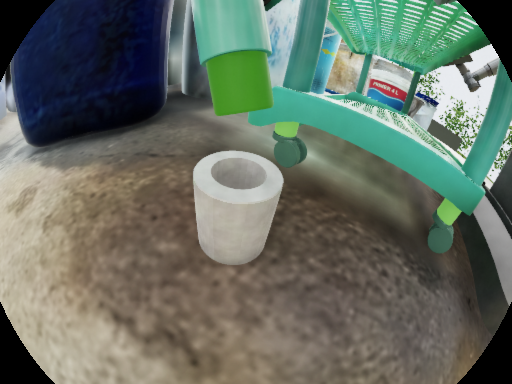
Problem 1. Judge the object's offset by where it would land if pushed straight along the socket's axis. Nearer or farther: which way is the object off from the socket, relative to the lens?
Nearer
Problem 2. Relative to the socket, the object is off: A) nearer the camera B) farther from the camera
A
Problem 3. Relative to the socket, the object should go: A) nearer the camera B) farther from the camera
B
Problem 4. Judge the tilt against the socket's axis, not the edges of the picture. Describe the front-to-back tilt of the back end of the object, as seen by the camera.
Leaning away from the camera
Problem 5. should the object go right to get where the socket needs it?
yes
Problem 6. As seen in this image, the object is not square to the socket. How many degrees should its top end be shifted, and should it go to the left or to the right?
16 degrees, to the right
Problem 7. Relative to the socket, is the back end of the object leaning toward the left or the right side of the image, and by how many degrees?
Toward the left side, 16 degrees
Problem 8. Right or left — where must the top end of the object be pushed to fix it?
It must be pushed to the right.
